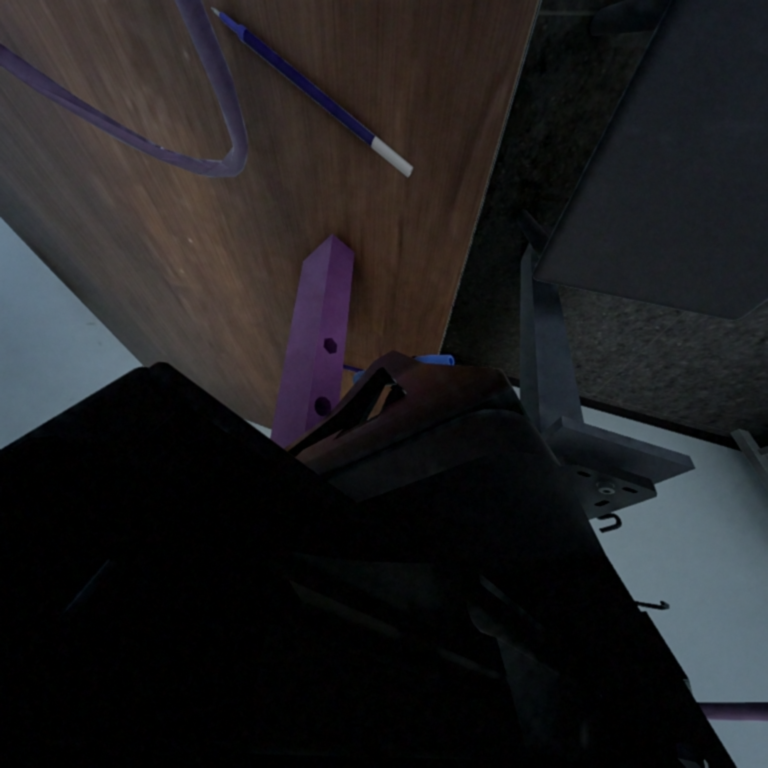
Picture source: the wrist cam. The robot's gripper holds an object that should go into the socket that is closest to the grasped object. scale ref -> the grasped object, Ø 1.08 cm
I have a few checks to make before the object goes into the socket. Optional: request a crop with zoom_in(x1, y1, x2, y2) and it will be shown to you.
zoom_in(290, 330, 390, 430)
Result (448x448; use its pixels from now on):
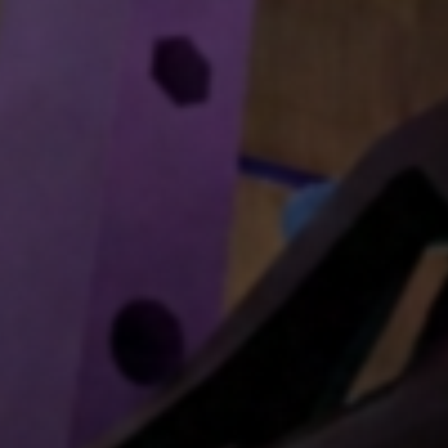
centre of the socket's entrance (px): (148, 342)
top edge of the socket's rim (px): (136, 299)
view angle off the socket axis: 36°
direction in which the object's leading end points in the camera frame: [-0.69, 0.12, 0.71]
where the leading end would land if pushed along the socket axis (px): (154, 274)

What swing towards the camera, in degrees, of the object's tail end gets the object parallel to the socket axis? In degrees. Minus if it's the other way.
-6

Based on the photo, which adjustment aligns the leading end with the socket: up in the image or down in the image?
down

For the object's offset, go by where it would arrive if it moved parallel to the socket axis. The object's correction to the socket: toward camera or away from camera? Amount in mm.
Toward camera, 3.8 mm.

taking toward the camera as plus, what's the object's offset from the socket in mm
-3.8 mm
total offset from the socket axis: 0.0093 m
